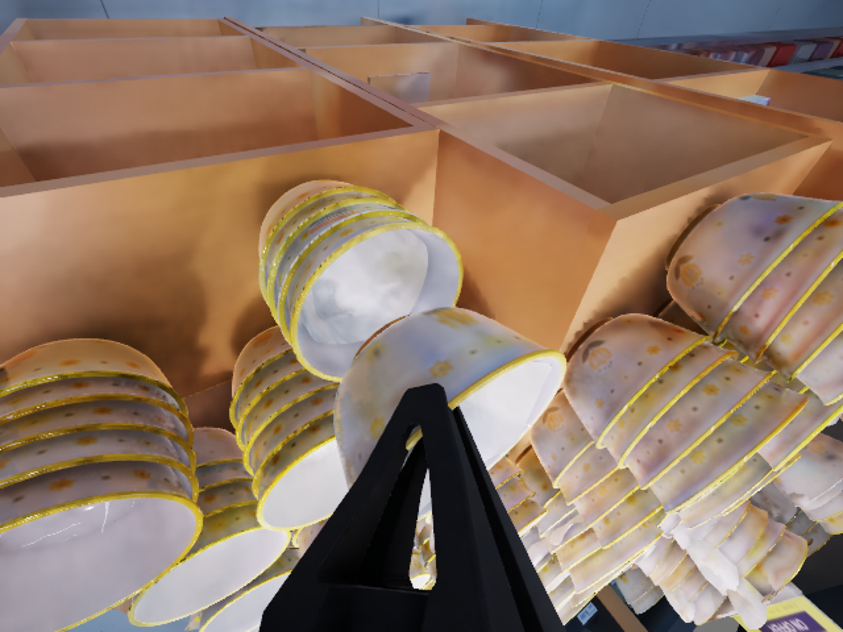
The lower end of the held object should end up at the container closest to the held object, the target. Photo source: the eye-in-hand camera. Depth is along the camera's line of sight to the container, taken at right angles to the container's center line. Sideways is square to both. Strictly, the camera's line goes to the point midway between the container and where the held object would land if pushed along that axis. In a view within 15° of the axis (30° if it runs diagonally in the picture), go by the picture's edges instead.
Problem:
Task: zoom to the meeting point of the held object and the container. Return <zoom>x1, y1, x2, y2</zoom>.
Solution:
<zoom>140, 90, 550, 500</zoom>
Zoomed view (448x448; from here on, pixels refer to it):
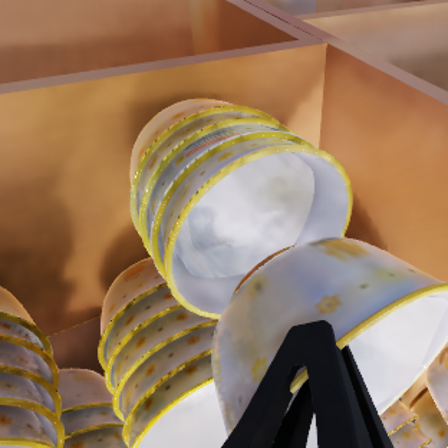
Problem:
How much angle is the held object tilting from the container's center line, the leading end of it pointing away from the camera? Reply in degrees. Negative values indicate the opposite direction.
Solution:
-3
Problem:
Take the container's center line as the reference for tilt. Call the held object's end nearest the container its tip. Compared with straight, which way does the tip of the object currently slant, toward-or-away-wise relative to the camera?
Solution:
Toward the camera
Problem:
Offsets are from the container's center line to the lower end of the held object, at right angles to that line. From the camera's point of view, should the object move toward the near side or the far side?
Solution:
Toward the far side.
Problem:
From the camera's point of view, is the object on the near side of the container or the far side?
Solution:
The near side.
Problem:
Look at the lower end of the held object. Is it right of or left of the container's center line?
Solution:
left
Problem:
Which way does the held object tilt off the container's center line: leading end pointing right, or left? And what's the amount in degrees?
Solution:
1° left
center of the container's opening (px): [269, 242]
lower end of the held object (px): [280, 289]
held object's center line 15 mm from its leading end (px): [296, 310]
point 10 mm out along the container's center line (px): [278, 253]
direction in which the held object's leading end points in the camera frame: [-0.57, -0.61, 0.55]
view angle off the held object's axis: 59°
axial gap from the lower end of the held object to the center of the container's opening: 34.1 mm
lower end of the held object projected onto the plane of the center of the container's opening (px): [249, 249]
